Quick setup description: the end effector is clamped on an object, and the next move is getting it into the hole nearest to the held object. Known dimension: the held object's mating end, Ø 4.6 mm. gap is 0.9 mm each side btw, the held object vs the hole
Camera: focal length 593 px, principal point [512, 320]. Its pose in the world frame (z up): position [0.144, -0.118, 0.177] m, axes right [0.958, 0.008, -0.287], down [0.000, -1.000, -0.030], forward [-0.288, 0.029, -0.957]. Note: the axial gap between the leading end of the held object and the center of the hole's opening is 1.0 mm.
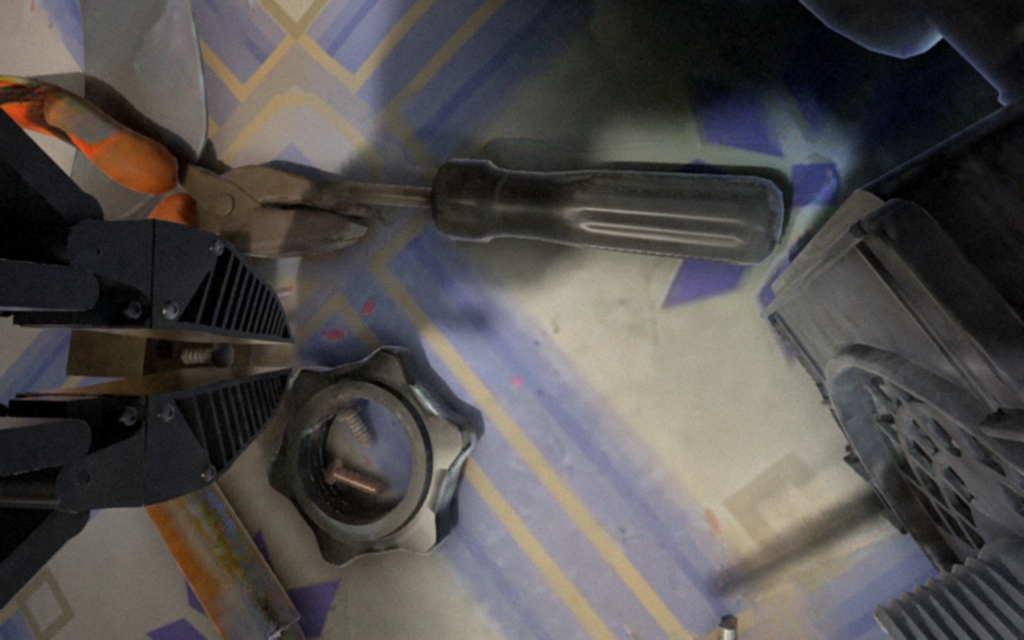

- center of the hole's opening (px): [165, 349]
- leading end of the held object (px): [181, 356]
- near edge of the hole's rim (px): [156, 349]
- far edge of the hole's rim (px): [174, 349]
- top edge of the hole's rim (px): [165, 338]
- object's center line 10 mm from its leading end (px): [210, 355]
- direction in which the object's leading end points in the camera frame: [-0.98, 0.05, 0.19]
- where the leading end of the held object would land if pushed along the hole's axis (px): [178, 356]
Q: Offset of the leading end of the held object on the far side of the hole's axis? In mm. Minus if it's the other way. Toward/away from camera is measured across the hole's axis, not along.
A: 4.9
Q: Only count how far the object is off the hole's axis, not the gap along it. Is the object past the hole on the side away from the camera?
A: Yes
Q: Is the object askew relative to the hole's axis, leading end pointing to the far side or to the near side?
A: near side
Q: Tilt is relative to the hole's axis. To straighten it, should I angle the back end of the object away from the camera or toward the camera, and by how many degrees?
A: Toward the camera, 5 degrees
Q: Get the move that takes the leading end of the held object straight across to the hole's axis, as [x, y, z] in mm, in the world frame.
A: [0.0, 2.2, 4.8]
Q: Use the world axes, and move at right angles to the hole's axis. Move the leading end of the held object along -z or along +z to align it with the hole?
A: +z
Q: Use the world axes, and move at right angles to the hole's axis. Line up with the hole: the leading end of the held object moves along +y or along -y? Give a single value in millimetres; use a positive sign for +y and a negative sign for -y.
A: 2.2
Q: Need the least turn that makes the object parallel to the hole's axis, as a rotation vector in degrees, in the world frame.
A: [0, -6, -3]
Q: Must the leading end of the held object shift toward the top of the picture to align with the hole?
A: yes
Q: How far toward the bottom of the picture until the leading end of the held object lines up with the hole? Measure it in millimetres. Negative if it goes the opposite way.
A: -2.0
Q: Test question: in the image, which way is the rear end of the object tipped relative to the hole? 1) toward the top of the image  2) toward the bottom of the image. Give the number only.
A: 1
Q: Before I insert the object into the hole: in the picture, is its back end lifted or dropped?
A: Lifted
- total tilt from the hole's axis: 6°
